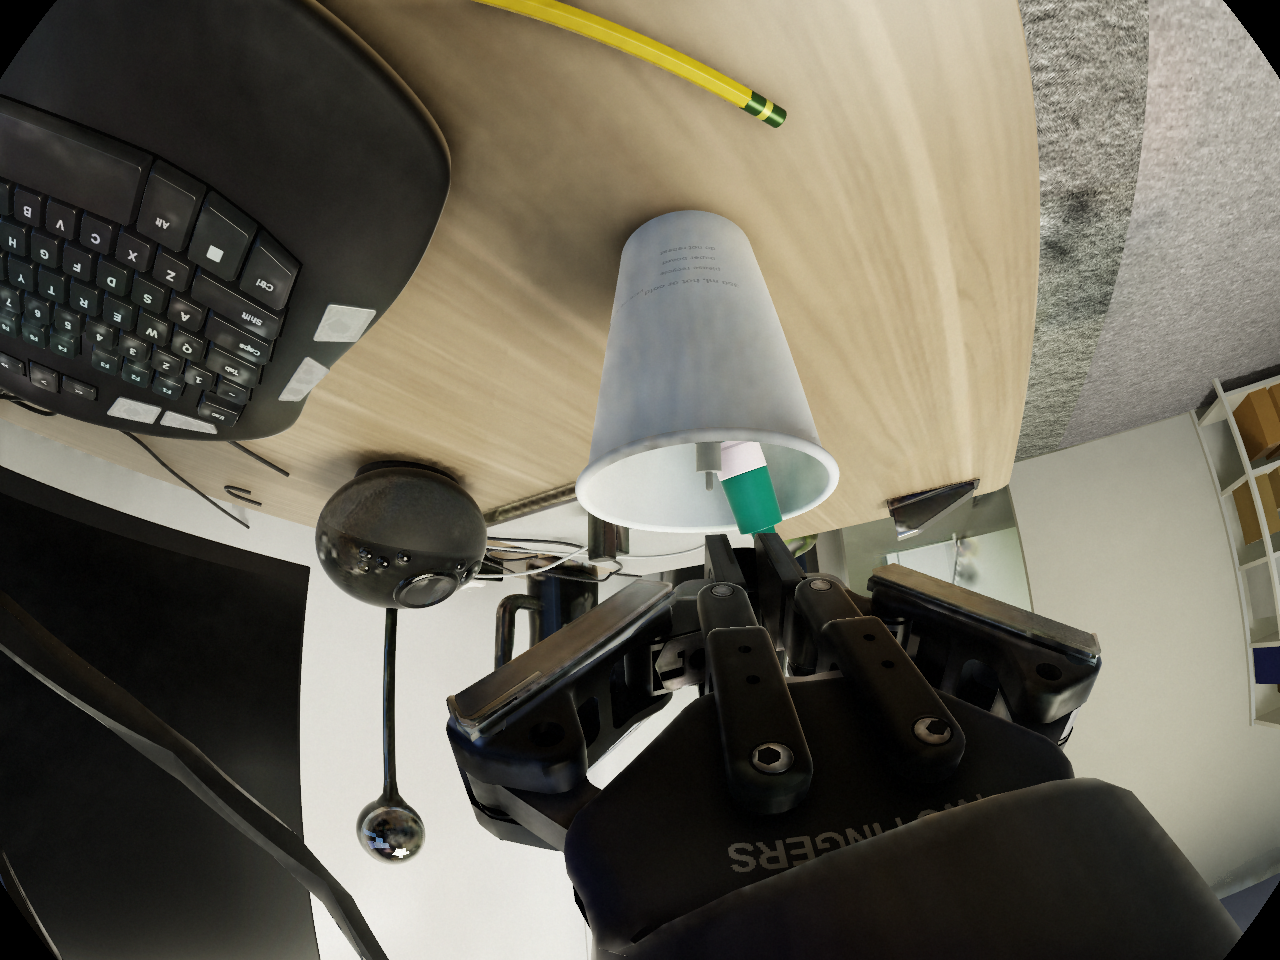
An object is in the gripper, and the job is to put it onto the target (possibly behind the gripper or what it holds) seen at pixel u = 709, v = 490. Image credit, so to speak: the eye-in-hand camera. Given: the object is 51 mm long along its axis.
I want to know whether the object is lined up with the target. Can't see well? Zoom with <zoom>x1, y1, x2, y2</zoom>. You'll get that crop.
<zoom>680, 470, 800, 590</zoom>
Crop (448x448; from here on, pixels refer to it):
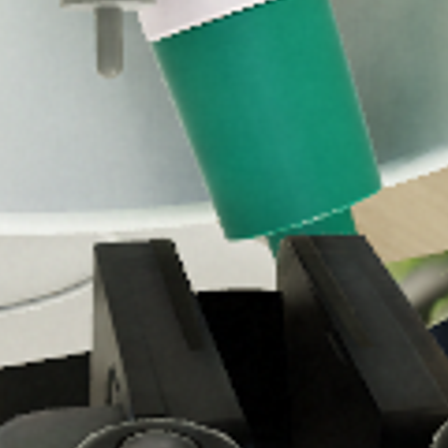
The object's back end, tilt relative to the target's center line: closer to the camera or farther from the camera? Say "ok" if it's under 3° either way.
ok
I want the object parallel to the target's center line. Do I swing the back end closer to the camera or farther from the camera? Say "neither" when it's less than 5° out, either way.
neither
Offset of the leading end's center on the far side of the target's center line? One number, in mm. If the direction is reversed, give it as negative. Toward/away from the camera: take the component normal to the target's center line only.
-3.2
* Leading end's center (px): [219, 303]
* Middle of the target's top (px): [111, 77]
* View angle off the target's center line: 70.0°
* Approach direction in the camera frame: [-0.03, -0.93, 0.37]
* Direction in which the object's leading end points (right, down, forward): [-0.02, -0.94, 0.34]
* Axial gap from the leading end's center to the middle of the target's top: 23.0 mm
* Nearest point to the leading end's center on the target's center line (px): [130, 319]
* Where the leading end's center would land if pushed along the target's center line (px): [196, 56]
